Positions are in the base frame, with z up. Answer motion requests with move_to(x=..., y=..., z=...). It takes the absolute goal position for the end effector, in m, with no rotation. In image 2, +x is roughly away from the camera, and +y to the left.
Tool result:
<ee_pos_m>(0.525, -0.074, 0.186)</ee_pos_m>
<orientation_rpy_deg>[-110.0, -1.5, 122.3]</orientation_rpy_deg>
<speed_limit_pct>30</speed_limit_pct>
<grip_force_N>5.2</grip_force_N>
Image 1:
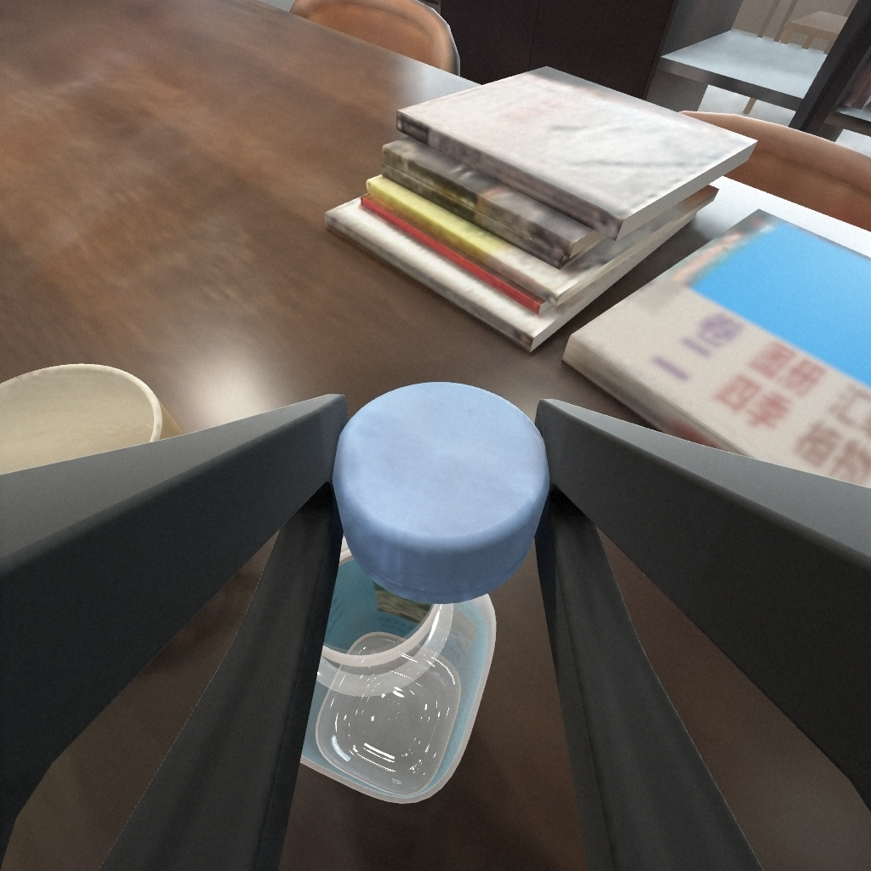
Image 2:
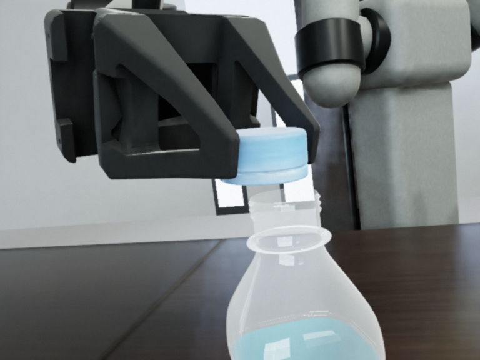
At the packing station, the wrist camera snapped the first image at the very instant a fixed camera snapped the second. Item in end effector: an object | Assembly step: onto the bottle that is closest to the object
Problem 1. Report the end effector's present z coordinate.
0.186 m
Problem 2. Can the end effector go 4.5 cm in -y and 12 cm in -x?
move_to(x=0.405, y=-0.119, z=0.186)
